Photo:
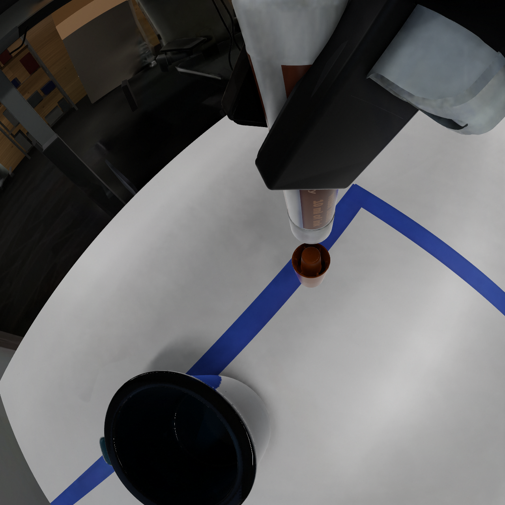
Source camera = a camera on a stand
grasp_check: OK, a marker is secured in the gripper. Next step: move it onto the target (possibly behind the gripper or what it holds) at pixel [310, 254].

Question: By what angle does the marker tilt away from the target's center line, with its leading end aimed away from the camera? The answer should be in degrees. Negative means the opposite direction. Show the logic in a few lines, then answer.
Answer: Leading end at [311, 224]
50 mm back along its center line: [309, 151]
If it were straight, that would be at [306, 130]
The difference has a component of 18.9 px towards the camera
At about 2.45 px/mm, that's 18.9 / 2.45 = 7.7 mm
Its rear end leans asin(7.7 / 50) = 9° that way, so its leading end points away from the camera
Answer: 9
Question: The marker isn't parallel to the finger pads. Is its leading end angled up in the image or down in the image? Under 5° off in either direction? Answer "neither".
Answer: neither
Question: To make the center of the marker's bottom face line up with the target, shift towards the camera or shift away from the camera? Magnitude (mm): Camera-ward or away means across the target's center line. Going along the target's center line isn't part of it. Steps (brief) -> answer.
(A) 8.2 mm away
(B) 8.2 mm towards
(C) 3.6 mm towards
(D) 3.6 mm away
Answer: Leading end at [311, 224], target at [310, 254]
Gap along the axis ≈ 13.2 mm
Pushed straight on, it lands at [311, 238]
Its miss has a component of 15.9 px away from the camera
Scale that way ≈ 1.94 px/mm
Offset = 15.9 / 1.94 = 8.2 mm
Answer: B
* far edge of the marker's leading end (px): [310, 205]
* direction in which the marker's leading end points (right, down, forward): [0.22, 0.27, 0.94]
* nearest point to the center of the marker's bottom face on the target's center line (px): [310, 241]
